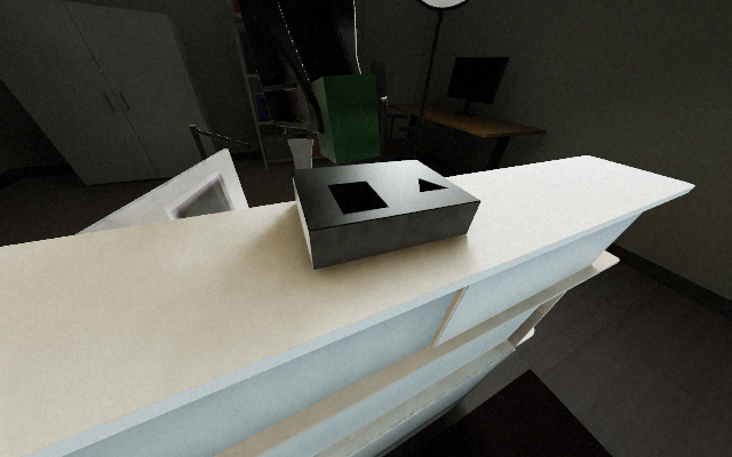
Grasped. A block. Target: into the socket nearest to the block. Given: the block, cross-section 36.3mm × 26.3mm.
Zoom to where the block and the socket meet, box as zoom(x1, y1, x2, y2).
zoom(220, 40, 460, 280)
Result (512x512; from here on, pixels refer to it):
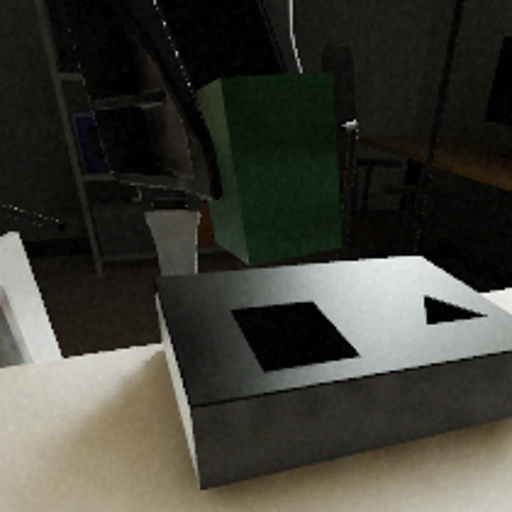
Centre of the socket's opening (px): (291, 331)
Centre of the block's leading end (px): (273, 245)
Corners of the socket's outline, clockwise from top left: (229, 309), (312, 300), (362, 356), (263, 372)
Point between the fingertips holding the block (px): (270, 165)
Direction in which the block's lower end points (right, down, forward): [0.09, 0.85, 0.52]
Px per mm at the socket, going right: 3.2
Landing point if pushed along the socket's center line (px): (273, 320)
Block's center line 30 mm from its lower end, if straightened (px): (274, 126)
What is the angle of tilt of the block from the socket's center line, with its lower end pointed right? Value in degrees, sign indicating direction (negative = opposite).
8
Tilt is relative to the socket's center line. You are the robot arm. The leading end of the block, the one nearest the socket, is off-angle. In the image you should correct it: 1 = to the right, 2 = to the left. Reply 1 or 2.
2
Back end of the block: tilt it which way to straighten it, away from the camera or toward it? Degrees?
Toward the camera, 6°
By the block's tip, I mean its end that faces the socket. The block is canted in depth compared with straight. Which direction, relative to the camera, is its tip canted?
Toward the camera
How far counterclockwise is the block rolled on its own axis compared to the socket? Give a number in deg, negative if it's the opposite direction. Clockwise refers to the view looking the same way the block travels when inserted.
3
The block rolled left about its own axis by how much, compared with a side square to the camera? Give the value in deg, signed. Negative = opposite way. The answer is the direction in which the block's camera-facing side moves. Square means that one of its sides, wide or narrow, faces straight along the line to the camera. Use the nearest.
-18
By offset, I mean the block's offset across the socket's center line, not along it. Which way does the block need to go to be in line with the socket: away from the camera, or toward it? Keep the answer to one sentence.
It needs to go toward the camera.
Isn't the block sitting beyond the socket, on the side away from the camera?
Yes
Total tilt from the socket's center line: 10°
